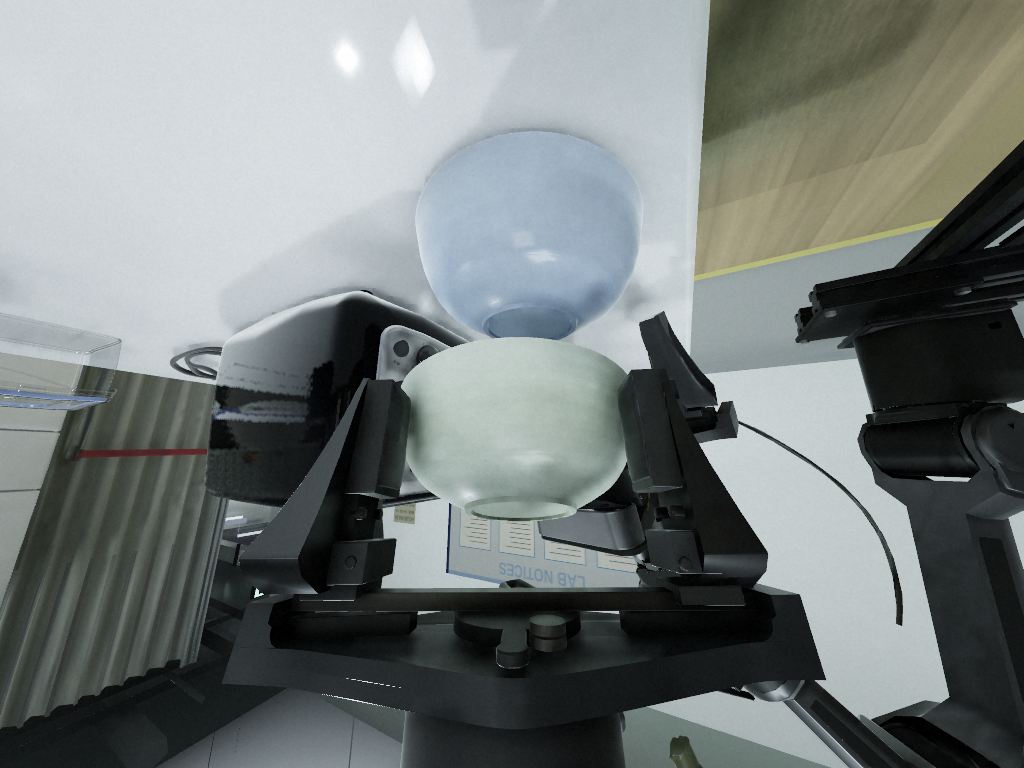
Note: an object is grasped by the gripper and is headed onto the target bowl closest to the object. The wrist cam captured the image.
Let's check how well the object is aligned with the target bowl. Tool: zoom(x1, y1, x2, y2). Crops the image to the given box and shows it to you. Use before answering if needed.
zoom(350, 250, 700, 600)
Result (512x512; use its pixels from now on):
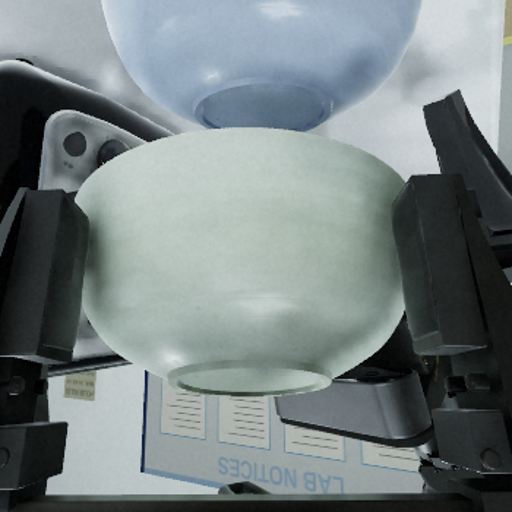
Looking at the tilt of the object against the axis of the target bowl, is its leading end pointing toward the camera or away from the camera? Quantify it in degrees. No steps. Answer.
Away, 19 deg
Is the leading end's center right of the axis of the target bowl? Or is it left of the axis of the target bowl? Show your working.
Leading end at (244, 233), target bowl at (262, 115)
Gap along the axis ≈ 44.9 mm
Pushed straight on, it lands at (243, 129)
Its miss has a component of 18.9 px left
Scale that way ≈ 2.44 px/mm
Offset = 18.9 / 2.44 = 7.7 mm
=> Left
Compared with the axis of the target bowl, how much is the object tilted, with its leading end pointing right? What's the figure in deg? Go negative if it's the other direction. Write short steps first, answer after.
Leading end at (244, 233)
50 mm back along its center line: (246, 364)
If it were straight, that would be at (245, 365)
The difference has a component of 2.2 px right
At about 2.79 px/mm, that's 2.2 / 2.79 = 0.8 mm
Its back end leans asin(0.8 / 50) = 1° that way, so its leading end points left
=> -1
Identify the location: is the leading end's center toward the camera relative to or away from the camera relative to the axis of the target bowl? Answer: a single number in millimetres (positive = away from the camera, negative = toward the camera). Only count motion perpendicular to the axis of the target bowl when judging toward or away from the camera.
14.2
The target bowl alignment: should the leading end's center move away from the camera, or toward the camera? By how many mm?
Toward, 14.2 mm
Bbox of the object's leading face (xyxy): [73, 123, 413, 291]
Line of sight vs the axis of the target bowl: 67 deg
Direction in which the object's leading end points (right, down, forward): [-0.01, -0.84, 0.54]
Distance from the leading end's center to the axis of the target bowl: 16.1 mm
